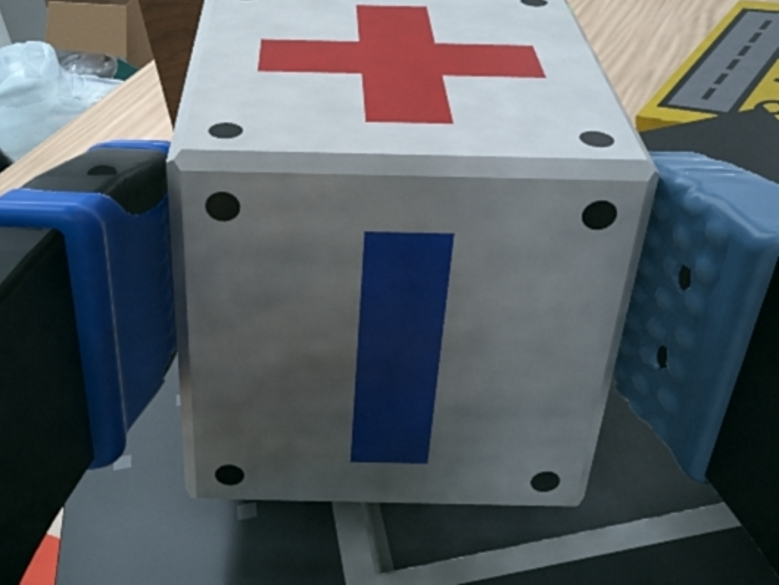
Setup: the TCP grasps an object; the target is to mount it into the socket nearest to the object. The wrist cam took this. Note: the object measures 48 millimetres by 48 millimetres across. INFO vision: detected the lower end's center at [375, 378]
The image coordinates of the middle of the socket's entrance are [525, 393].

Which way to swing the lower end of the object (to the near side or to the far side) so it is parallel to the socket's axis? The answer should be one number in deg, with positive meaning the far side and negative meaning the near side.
-1
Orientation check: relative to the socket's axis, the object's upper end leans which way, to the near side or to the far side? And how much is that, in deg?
Near side, 1°
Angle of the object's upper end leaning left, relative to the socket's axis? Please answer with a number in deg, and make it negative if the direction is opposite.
-11
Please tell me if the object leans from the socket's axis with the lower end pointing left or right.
Left
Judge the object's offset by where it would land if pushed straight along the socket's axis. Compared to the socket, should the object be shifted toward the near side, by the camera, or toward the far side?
Toward the near side, 1.1 mm.
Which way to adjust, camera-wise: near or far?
Near.
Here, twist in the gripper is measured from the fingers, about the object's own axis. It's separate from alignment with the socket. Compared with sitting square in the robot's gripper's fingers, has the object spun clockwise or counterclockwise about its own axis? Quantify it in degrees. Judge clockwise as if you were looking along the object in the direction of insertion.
Counterclockwise, 1°
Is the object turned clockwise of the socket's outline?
Yes.
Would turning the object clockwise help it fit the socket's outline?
No.
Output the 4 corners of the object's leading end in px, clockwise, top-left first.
[216, 273], [520, 280], [584, 515], [184, 506]
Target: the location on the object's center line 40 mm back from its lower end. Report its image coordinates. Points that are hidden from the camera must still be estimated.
[394, 120]
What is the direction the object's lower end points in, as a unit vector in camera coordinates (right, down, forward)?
[-0.02, 0.84, 0.55]
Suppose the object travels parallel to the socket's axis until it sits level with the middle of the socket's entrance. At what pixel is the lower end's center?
[380, 405]
